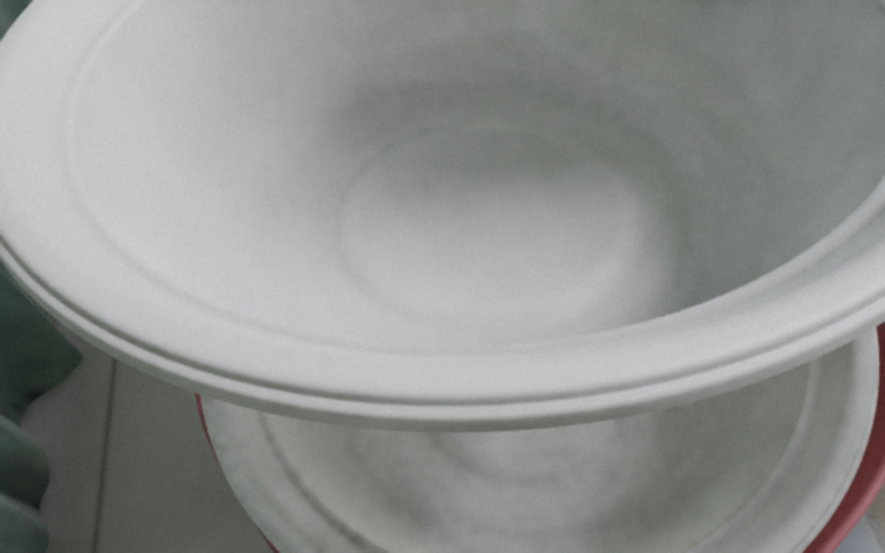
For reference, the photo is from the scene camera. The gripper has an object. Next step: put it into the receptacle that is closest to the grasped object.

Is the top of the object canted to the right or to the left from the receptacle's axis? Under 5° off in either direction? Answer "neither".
neither
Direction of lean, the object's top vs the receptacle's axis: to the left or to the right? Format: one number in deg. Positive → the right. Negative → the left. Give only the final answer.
0
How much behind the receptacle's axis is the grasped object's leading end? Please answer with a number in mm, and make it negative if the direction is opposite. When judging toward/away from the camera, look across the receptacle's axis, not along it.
2
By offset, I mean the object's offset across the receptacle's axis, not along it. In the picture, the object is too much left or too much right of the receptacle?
Too much left
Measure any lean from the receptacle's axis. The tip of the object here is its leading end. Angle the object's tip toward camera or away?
away
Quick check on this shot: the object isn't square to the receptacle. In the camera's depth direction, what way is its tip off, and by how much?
Toward the camera, 8°
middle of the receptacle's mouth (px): [520, 285]
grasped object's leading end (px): [488, 214]
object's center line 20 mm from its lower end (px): [482, 125]
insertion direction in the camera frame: [0.09, 0.56, 0.83]
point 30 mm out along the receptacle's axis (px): [519, 191]
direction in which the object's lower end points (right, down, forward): [0.09, 0.67, 0.74]
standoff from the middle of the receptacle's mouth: 22 mm
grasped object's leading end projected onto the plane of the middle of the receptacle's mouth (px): [492, 279]
